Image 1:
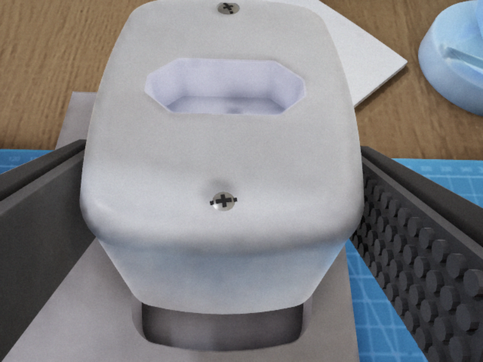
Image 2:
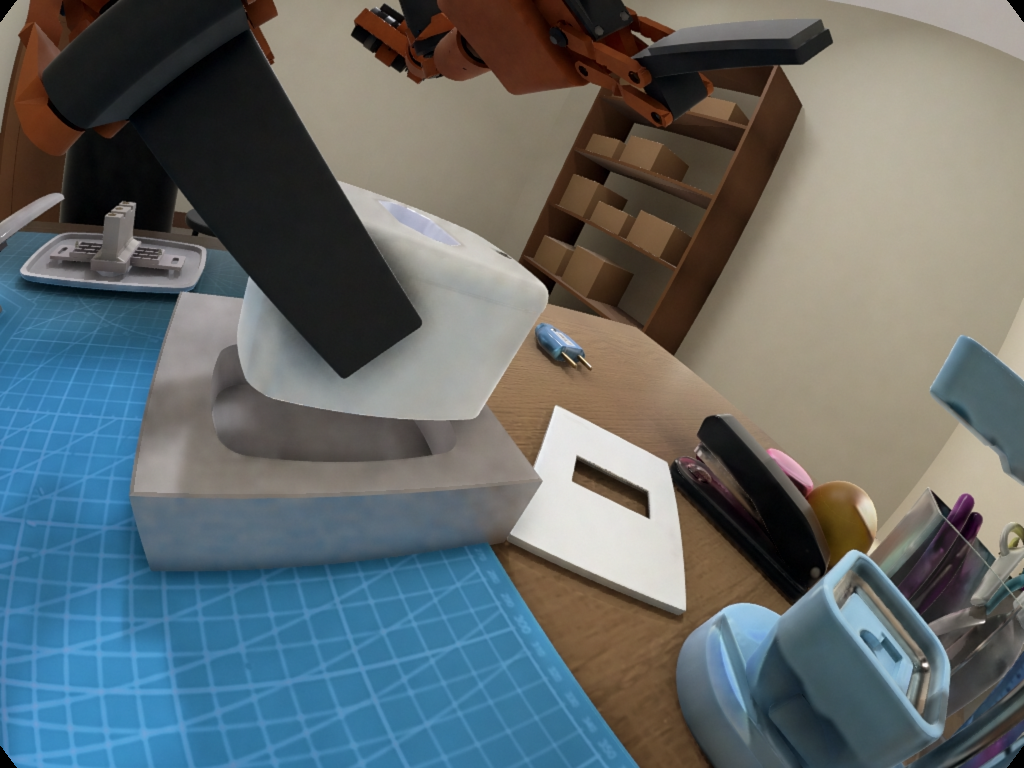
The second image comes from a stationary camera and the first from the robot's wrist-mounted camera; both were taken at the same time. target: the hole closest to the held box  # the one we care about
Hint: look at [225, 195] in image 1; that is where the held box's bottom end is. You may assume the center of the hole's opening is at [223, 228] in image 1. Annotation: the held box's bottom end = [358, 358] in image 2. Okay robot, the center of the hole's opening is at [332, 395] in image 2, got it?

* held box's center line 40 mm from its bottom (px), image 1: [226, 107]
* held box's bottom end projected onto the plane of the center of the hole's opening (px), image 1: [225, 214]
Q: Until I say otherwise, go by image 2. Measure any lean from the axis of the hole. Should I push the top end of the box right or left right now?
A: Left
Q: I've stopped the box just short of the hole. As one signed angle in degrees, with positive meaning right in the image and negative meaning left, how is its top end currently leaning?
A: 5°
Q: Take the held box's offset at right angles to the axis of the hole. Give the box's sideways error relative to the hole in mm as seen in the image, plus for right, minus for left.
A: +5.2 mm
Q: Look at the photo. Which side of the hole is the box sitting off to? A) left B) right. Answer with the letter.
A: B
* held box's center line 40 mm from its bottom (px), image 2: [406, 243]
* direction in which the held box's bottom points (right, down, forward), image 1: [-0.04, 0.58, 0.82]
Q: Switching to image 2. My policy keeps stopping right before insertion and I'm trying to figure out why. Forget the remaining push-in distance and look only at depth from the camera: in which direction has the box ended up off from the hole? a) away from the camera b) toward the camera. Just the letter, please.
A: a
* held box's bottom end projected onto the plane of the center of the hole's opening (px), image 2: [348, 396]
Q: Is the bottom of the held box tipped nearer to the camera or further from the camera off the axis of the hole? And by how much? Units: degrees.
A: nearer, 1°
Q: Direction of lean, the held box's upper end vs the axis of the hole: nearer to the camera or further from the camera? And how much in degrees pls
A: further, 1°
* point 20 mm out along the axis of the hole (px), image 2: [345, 343]
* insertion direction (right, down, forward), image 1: [-0.03, 0.51, 0.86]
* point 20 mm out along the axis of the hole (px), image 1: [223, 202]
